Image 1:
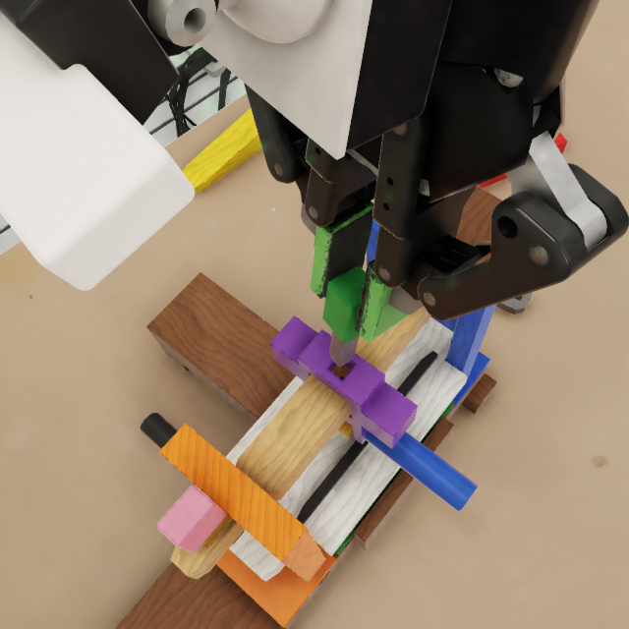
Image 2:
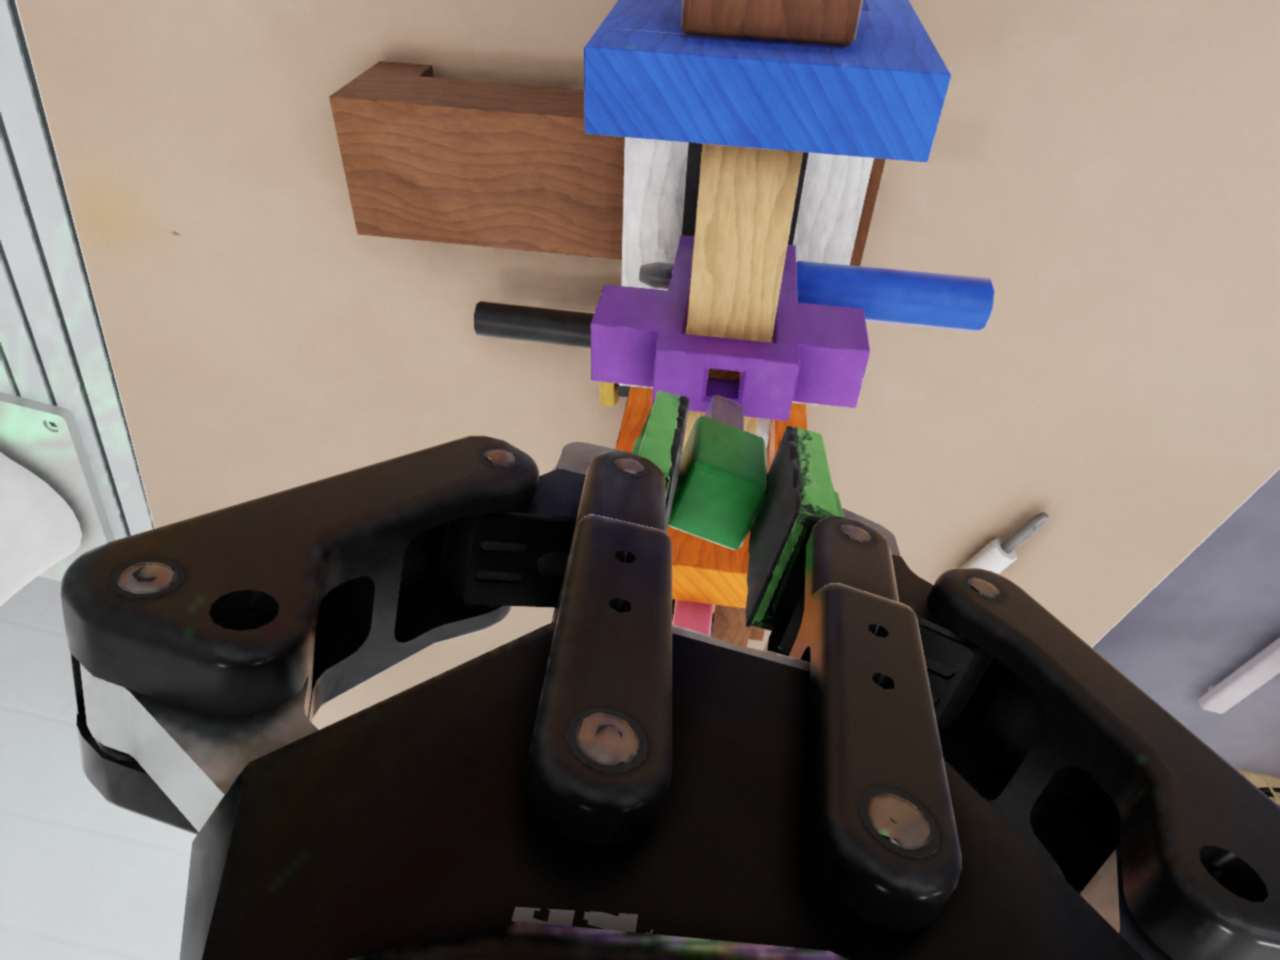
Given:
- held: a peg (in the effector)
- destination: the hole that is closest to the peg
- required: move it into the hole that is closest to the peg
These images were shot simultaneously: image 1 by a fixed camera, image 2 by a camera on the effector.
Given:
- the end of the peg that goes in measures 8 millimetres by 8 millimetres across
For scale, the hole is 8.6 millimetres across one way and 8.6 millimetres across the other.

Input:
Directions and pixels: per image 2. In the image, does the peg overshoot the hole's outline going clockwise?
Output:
Yes.
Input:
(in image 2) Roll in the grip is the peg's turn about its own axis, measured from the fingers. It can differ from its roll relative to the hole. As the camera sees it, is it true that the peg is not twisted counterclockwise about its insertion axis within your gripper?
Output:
Yes
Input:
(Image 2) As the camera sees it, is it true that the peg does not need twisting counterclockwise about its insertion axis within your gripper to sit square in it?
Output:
No
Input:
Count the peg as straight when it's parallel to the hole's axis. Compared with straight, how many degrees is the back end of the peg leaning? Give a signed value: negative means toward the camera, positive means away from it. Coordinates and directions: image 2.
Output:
-13.8°
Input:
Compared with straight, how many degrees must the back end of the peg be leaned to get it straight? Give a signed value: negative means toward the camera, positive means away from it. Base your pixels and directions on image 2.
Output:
+13.8°
